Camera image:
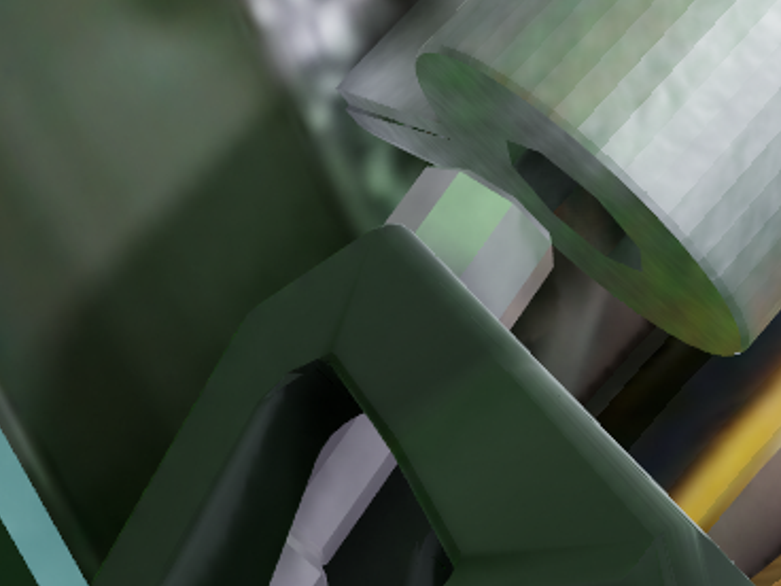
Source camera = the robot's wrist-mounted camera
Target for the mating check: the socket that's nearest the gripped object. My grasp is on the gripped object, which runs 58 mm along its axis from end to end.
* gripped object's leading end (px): (495, 210)
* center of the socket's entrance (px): (574, 206)
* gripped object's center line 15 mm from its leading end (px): (380, 370)
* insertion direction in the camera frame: [0.66, -0.68, 0.32]
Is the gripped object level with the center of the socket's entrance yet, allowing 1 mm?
no
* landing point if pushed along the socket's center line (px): (541, 159)
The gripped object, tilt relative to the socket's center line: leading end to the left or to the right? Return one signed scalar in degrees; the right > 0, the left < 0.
-7
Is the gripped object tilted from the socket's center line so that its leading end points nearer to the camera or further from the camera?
further
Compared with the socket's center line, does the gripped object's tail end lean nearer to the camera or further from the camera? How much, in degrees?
6 degrees nearer
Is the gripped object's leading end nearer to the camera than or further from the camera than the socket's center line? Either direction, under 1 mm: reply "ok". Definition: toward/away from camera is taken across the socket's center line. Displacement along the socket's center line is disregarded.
nearer
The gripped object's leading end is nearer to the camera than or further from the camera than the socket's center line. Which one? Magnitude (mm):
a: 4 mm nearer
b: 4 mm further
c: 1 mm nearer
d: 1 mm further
a
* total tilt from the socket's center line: 9 degrees
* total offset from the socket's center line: 6 mm
